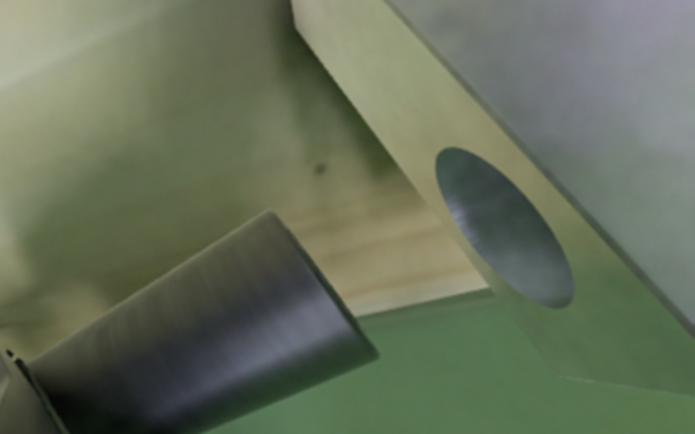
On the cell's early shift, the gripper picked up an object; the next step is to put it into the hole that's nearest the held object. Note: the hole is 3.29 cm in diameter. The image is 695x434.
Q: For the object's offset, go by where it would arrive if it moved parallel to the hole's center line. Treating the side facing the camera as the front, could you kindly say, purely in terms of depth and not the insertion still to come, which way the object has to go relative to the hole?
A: Toward the back

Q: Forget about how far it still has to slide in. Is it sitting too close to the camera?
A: Yes

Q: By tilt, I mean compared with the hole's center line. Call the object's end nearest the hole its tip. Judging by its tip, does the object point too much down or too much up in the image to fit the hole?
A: up

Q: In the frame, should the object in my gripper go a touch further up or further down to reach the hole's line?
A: down

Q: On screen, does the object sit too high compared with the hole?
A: Yes

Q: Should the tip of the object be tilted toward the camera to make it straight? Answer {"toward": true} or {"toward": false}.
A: {"toward": false}

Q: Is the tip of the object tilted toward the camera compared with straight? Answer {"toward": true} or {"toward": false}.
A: {"toward": true}

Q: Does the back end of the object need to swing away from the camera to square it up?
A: No
